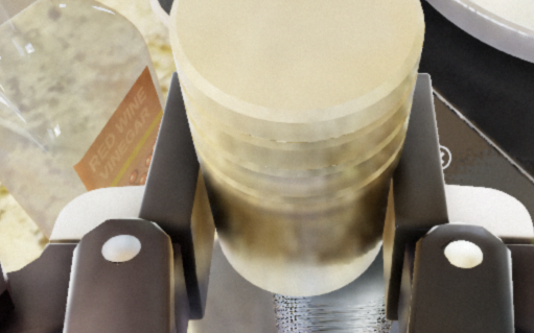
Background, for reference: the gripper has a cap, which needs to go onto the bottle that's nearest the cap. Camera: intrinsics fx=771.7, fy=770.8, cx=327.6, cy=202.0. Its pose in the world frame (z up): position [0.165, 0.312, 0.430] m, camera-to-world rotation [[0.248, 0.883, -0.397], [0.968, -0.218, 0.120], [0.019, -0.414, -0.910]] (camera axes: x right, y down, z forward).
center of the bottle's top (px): (341, 229)
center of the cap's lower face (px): (301, 219)
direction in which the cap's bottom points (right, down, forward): [-0.02, 0.50, 0.86]
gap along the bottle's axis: 4.1 mm
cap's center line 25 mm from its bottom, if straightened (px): (299, 152)
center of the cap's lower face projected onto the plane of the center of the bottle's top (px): (301, 227)
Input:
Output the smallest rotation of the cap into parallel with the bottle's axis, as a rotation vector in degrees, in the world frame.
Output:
[1, 6, 0]
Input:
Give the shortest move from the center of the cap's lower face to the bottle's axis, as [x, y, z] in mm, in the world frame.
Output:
[2.0, 6.9, 0.0]
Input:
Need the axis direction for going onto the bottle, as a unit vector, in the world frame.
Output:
[0.00, 0.00, -1.00]
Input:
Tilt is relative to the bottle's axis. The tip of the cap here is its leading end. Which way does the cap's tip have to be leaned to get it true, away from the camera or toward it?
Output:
Away
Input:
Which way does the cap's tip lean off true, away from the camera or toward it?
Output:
Toward
